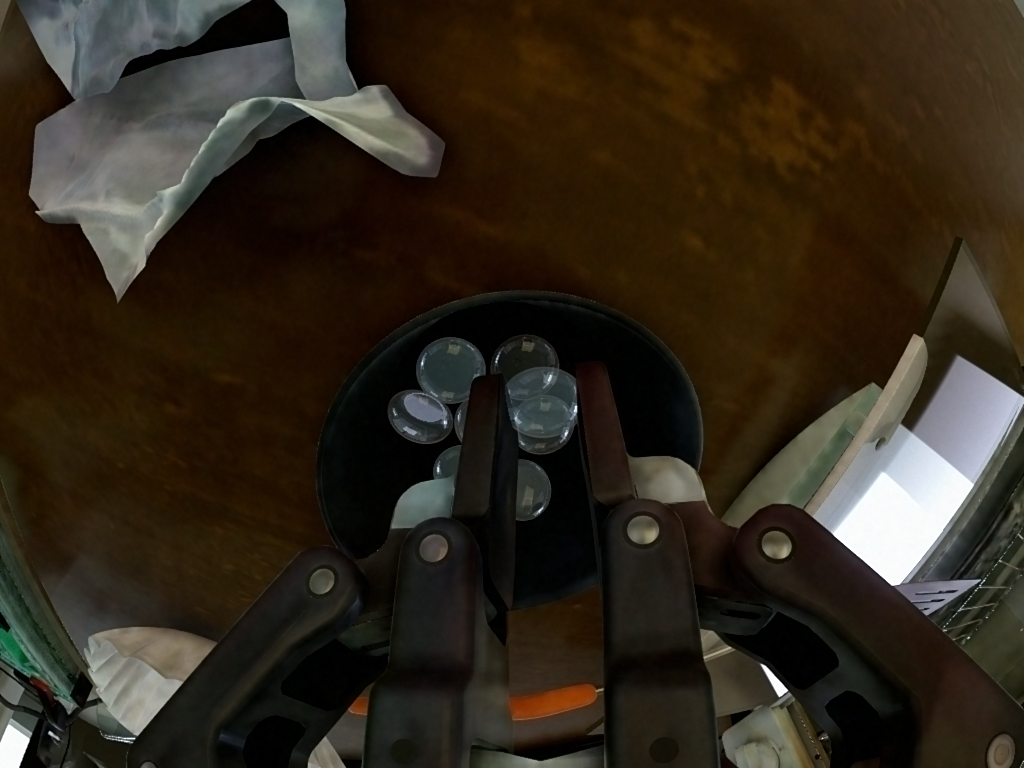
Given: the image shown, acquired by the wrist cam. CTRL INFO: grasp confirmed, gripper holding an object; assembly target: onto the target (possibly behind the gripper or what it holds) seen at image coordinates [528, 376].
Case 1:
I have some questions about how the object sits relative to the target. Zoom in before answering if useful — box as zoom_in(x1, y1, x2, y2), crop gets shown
zoom_in(500, 290, 660, 450)
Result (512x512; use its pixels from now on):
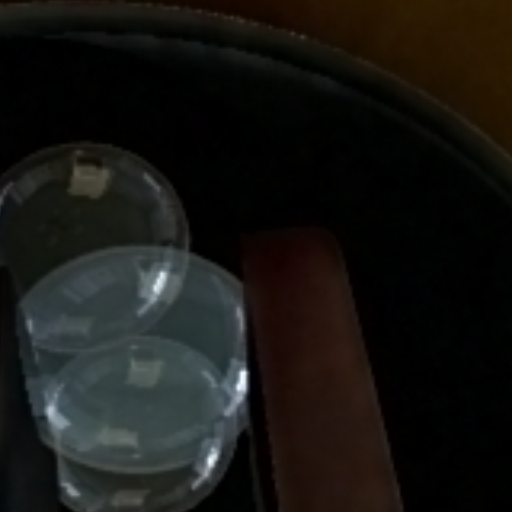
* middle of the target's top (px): [89, 276]
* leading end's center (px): [136, 330]
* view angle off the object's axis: 41°
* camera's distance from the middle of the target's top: 12.0 cm
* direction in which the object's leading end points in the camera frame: [0.03, -0.65, 0.76]
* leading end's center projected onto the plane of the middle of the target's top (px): [103, 245]
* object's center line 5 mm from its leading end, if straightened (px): [149, 362]
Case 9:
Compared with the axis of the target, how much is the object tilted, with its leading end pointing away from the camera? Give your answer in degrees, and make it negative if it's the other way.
-12
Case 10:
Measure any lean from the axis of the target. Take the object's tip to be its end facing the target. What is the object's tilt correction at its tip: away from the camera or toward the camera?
The tip needs 12° away from the camera.
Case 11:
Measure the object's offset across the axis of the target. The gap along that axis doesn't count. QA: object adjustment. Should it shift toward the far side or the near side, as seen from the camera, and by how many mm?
Far side, 2 mm
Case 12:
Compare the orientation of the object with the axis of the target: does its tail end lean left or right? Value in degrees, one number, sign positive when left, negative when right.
+12
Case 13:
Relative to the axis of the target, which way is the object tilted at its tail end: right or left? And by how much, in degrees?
left, 12°
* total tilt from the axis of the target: 17°
